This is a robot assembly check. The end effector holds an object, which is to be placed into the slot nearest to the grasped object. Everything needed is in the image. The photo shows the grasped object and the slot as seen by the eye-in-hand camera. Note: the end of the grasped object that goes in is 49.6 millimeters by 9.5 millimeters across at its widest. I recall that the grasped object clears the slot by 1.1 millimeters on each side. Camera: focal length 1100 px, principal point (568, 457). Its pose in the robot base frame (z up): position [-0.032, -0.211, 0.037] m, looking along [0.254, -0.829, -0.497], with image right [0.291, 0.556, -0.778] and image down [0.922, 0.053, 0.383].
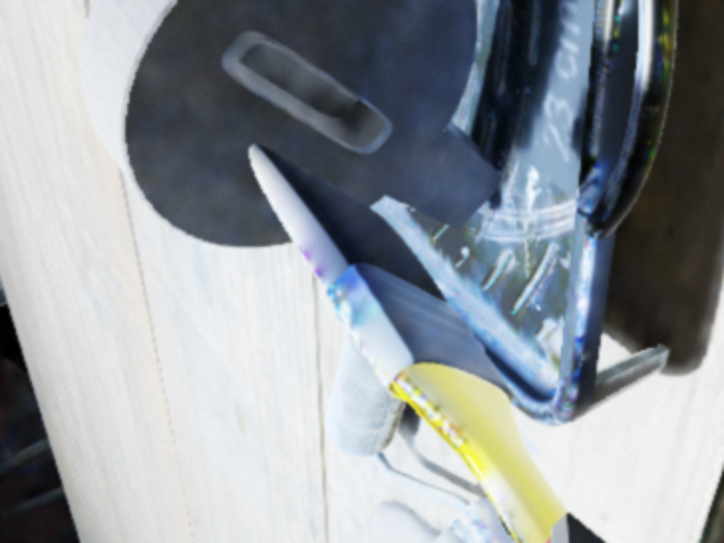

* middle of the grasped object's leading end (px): (317, 185)
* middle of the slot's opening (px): (315, 98)
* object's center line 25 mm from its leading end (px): (365, 258)
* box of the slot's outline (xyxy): [234, 39, 384, 147]
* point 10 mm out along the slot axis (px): (336, 124)
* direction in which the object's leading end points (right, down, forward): [-0.53, -0.77, 0.35]

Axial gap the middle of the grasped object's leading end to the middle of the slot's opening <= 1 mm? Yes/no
no
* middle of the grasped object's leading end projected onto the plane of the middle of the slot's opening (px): (286, 146)

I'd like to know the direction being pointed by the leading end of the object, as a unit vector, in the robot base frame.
[-0.77, -0.63, -0.06]

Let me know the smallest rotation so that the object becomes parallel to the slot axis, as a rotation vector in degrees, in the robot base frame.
[-2, 2, 2]

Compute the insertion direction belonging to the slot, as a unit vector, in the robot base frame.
[-0.76, -0.65, 0.00]

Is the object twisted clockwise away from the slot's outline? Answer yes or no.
Yes

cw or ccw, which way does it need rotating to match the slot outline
ccw

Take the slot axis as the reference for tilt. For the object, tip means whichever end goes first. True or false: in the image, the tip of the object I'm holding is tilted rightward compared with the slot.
True

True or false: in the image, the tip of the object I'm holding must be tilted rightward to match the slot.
False

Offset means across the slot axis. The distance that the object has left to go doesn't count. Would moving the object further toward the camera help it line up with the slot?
Yes

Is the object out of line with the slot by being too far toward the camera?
No
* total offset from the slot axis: 14.3 mm
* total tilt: 4°
